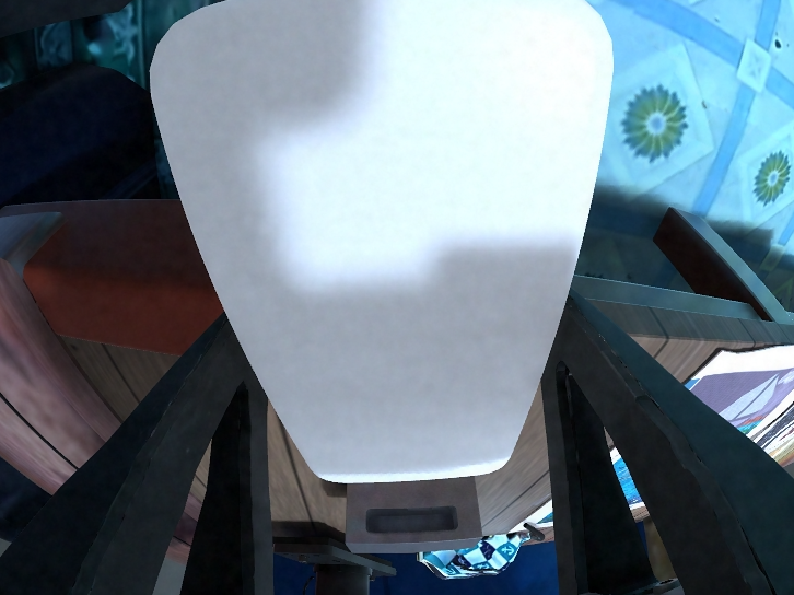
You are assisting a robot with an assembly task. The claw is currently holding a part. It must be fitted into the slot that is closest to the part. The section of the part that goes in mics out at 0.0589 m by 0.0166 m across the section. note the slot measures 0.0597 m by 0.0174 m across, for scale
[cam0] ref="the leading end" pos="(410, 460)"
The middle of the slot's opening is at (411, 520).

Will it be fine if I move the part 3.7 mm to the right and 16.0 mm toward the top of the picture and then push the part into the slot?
Not yet. Tilt the part's rear end 3° to the right, pivoting on its leading end. Then make that move, and guide it straight in.
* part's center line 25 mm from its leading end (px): (407, 421)
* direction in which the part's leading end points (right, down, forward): [0.03, 0.74, 0.67]
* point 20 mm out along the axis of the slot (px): (412, 512)
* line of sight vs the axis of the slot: 15°
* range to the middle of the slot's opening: 25.6 cm
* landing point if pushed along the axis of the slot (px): (406, 543)
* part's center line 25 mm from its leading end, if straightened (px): (413, 421)
